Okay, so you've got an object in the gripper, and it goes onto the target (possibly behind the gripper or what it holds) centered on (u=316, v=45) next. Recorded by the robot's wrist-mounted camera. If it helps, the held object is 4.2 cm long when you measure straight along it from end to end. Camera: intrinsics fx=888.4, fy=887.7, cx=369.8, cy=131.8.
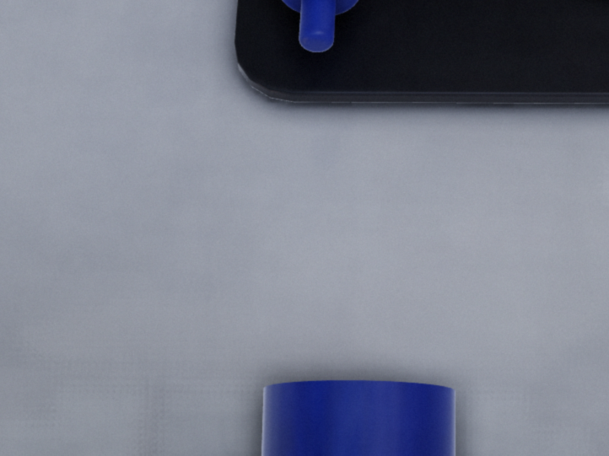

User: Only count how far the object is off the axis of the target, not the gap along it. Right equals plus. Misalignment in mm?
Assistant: 5.6 mm

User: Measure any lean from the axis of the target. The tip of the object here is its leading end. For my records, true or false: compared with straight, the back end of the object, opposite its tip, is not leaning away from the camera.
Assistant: False

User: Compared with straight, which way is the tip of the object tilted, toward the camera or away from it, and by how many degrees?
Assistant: Toward the camera, 6.9°

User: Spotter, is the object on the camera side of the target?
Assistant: Yes

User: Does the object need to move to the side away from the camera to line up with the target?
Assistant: Yes

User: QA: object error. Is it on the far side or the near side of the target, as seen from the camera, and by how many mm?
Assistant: Near side, 2.5 mm
